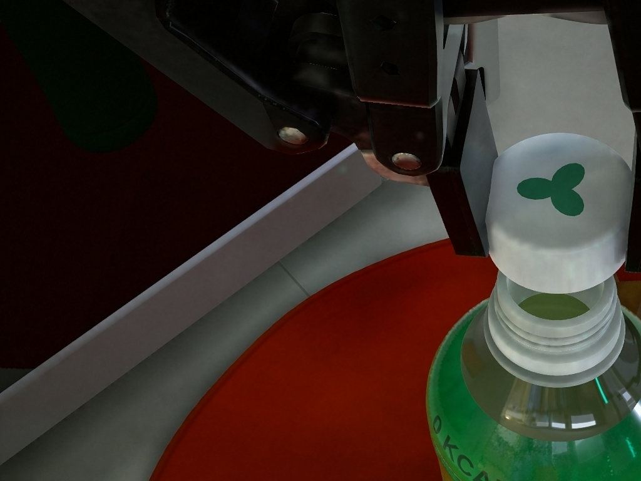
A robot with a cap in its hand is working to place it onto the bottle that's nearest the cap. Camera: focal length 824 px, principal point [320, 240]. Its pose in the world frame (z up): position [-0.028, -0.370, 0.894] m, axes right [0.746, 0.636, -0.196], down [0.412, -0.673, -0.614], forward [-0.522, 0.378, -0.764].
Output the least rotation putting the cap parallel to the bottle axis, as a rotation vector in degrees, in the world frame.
[-6, -1, 0]
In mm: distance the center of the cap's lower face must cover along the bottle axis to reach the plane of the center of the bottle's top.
11.9 mm
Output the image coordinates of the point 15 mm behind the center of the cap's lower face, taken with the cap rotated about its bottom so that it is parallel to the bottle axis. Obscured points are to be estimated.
[559, 187]
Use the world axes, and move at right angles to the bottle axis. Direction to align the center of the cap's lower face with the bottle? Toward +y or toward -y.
-y
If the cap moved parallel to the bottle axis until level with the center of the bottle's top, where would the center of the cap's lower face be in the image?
[556, 266]
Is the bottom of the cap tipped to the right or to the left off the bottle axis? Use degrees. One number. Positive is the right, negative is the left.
2
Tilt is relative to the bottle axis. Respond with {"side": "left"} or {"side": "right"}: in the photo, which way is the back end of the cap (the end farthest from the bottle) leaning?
{"side": "left"}
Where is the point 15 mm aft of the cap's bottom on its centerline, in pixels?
[555, 192]
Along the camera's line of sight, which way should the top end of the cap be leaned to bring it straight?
Away from the camera
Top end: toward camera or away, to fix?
away
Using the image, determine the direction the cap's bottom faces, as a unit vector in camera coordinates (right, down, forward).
[0.25, 0.54, 0.80]
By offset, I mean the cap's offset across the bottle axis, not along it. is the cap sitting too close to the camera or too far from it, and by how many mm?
too far from the camera, 3.6 mm
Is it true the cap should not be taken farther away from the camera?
Yes
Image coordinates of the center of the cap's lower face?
[557, 233]
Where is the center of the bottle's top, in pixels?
[554, 279]
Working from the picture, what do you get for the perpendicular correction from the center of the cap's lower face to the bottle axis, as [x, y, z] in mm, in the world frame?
[1.5, -3.3, 0.0]
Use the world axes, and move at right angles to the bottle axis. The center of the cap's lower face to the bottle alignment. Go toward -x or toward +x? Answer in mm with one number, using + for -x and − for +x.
-1.5
